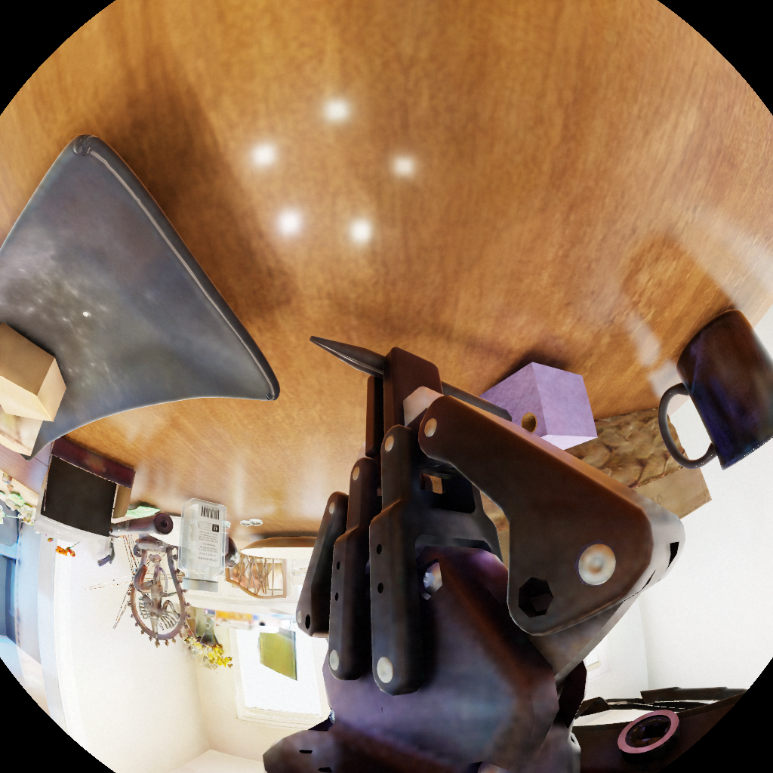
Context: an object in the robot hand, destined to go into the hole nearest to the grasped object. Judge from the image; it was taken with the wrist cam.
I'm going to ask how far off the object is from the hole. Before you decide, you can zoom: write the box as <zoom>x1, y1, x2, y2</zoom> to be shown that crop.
<zoom>440, 370, 570, 500</zoom>
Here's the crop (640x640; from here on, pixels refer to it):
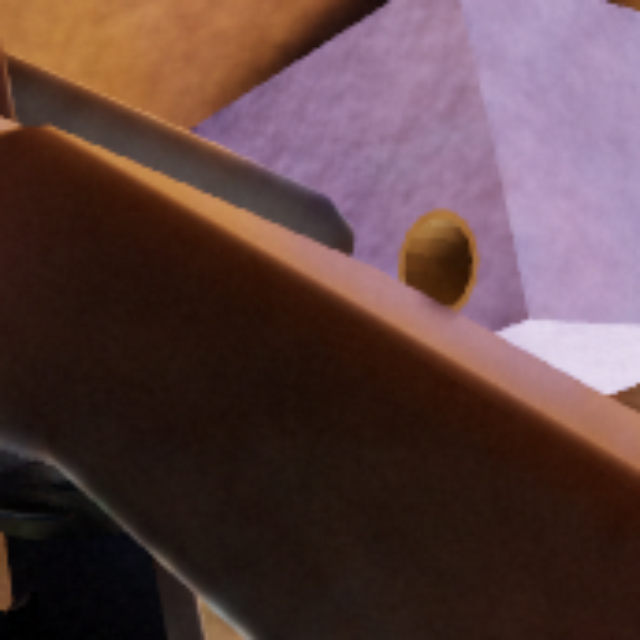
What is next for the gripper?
Tilt the object's rear end 12.0° toward the bottom of the picture and 3.3° further from the camera, pivoting on its leading end. Move the object 1.0 mm toward the bottom of the picture and 6.9 mm nearer to the camera. Then guide it straight in.
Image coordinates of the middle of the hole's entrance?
(437,265)
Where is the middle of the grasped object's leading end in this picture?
(335,246)
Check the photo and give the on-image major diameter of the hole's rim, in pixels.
96
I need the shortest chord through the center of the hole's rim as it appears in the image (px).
67
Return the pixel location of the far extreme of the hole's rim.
(404,262)
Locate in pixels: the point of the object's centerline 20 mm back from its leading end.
(198,187)
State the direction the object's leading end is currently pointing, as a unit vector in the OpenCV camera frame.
[0.86, 0.33, 0.40]
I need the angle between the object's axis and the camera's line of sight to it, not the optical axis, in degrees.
44.6
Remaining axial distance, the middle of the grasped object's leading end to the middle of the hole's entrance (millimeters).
8.1 mm
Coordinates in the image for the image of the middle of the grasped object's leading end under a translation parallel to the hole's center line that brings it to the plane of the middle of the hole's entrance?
(390,251)
